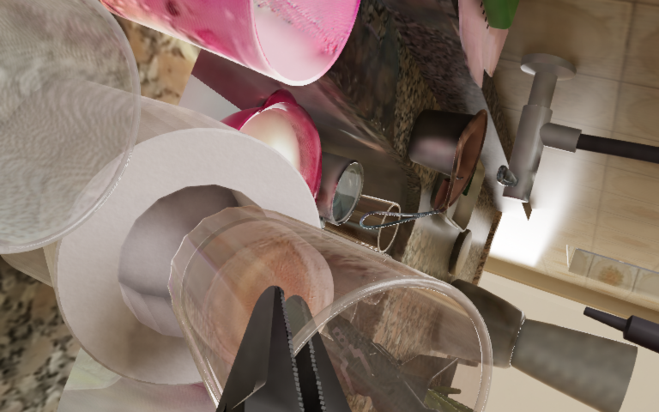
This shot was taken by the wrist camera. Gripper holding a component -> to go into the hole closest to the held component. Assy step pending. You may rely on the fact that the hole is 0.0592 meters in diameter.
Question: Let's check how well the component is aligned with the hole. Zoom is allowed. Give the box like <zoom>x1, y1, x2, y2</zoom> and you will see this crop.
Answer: <zoom>40, 22, 430, 412</zoom>
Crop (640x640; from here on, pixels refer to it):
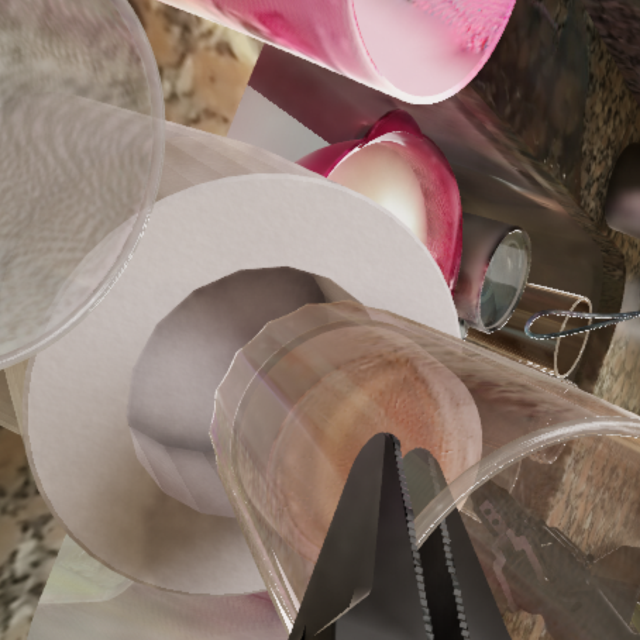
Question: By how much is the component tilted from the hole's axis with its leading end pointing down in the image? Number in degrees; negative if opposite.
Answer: 0.5
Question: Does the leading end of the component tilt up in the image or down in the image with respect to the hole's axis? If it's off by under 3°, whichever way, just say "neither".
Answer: neither
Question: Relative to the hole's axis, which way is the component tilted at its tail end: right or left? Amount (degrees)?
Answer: 0.7° right
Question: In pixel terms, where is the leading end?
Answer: (324, 410)
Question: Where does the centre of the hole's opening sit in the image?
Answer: (265, 395)
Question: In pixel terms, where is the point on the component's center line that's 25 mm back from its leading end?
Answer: (370, 455)
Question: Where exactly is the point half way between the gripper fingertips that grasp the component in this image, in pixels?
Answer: (395, 434)
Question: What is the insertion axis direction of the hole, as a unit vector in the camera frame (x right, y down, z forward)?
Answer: [-0.47, -0.27, 0.84]
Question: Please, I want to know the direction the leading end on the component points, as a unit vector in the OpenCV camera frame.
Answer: [-0.48, -0.26, 0.84]
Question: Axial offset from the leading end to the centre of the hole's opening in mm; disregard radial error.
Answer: 13.5 mm
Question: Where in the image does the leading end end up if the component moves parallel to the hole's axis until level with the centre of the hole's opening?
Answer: (303, 389)
